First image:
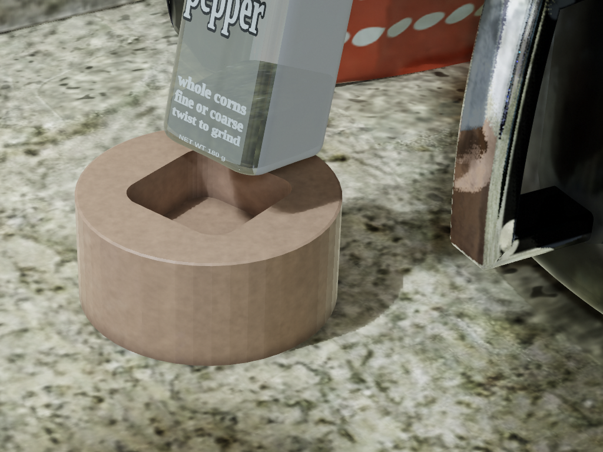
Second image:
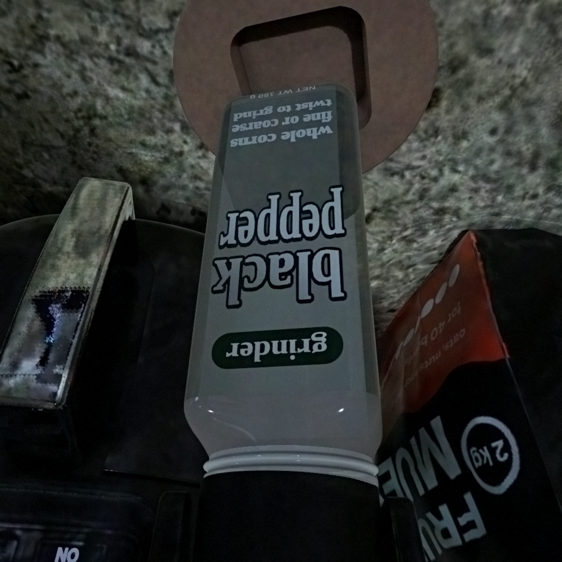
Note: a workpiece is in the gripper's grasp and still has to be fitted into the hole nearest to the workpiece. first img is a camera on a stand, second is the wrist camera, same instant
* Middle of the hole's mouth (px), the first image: (209, 190)
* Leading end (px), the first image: (240, 145)
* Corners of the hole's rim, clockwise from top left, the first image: (115, 194), (201, 144), (301, 186), (217, 241)
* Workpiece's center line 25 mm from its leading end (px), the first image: (251, 88)
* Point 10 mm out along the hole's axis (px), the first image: (209, 169)
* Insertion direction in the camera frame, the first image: [-0.03, 0.84, 0.54]
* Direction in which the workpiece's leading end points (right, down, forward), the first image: [-0.18, 0.89, 0.43]
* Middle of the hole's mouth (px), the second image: (304, 84)
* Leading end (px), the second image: (295, 137)
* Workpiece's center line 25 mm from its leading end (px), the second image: (295, 182)
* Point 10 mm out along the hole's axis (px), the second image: (304, 96)
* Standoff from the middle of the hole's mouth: 17.9 mm
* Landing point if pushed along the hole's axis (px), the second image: (295, 115)
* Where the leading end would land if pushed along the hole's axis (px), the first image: (240, 183)
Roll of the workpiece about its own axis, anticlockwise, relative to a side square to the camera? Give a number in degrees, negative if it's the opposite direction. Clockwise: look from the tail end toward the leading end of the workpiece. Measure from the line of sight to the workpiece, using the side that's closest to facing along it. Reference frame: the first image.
-35
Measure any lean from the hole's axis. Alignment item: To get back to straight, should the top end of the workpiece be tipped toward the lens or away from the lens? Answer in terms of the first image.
The top end should be tipped 6° toward the lens.
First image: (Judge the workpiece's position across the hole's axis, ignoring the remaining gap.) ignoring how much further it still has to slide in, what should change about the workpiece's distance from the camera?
make it closer
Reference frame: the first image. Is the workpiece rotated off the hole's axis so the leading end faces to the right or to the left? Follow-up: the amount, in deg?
Left, 9 degrees
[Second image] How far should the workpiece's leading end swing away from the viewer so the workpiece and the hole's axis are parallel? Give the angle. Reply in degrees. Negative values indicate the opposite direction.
11
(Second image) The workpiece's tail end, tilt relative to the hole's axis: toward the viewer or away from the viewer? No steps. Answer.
Away
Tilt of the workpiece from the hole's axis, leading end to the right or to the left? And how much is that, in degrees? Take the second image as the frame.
Right, 1 degree
